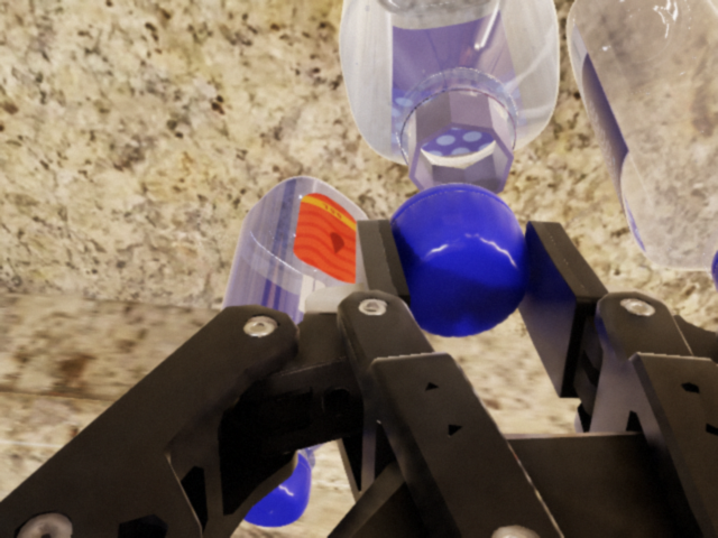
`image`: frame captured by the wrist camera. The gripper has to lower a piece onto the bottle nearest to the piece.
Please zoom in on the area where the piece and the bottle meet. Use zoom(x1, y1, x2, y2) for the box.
zoom(330, 50, 590, 310)
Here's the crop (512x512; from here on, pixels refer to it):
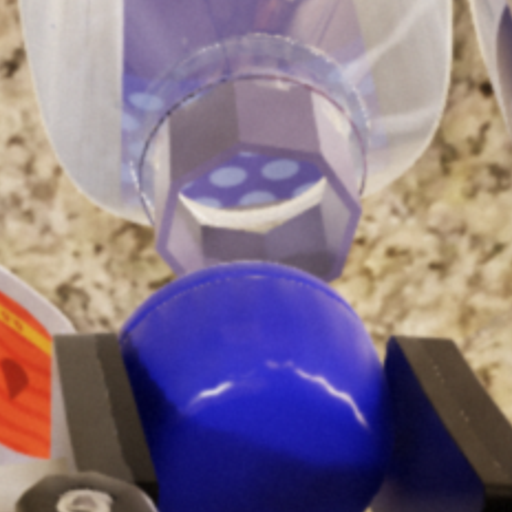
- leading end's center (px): (234, 369)
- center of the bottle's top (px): (257, 231)
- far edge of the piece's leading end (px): (245, 469)
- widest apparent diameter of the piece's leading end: 266 px
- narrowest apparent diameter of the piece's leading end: 212 px
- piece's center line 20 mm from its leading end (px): (261, 476)
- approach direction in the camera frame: [0.04, -0.66, 0.75]
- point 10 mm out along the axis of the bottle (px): (262, 276)
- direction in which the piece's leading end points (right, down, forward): [-0.05, -0.61, 0.79]
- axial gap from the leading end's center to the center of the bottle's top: 24.4 mm
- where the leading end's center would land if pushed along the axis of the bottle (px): (225, 250)
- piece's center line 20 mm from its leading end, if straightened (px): (244, 485)
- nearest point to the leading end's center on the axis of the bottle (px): (270, 349)
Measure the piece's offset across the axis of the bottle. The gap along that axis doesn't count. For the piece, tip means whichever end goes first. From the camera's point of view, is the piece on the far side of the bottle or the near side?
The far side
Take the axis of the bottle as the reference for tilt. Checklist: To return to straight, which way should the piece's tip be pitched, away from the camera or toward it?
The tip should be pitched 2.9° toward the camera.
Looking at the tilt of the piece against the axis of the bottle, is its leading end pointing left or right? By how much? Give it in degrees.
left, 5.4°
